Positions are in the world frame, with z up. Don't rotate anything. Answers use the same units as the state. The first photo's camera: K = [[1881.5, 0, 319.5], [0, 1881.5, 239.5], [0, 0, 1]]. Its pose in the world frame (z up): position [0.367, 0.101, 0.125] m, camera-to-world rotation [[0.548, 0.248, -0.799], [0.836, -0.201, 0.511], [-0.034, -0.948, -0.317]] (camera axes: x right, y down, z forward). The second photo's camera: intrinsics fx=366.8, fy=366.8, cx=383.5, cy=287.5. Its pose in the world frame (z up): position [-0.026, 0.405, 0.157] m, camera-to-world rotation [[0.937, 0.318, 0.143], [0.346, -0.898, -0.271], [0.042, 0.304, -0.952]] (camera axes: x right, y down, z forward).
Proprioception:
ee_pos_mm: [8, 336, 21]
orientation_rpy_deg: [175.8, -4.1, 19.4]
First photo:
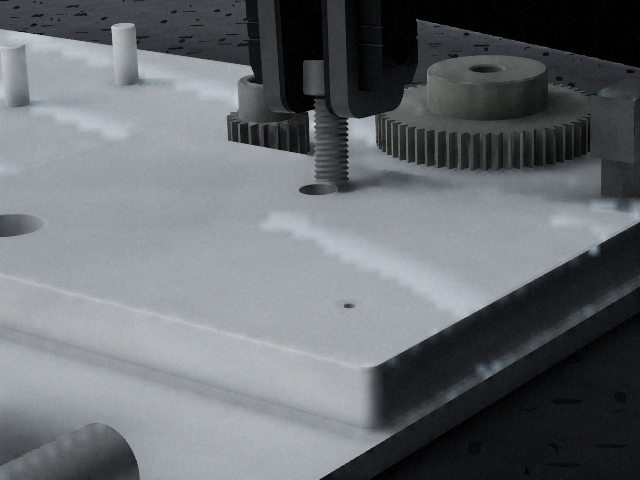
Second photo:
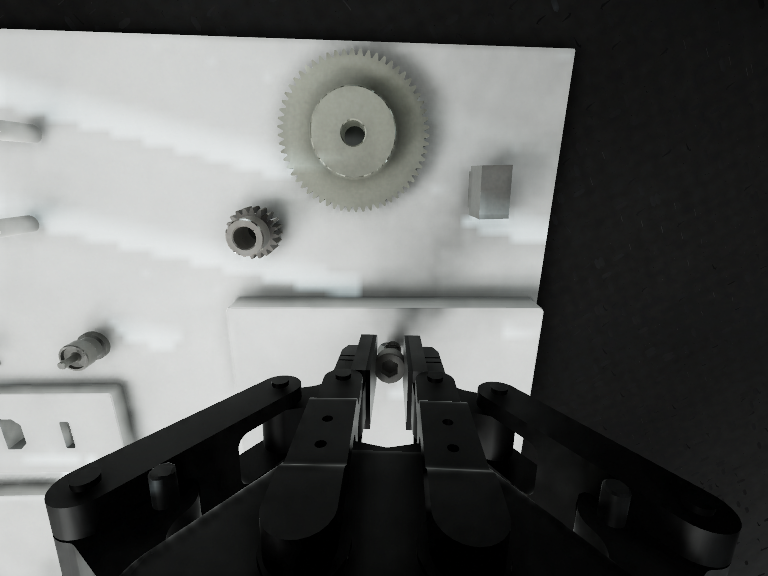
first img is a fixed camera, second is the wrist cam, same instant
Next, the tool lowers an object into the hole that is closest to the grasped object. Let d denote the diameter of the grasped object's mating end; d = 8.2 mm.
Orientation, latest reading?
[175.8, -4.1, 19.4]
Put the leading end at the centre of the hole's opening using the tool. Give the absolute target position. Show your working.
Now at [8, 336, 21]
Move by [-2, -3, -2]
x: 8 - 2 = 6
y: 336 - 3 = 333
z: 21 - 2 = 19
=> [6, 333, 19]
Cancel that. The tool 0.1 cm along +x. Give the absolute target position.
[9, 336, 21]
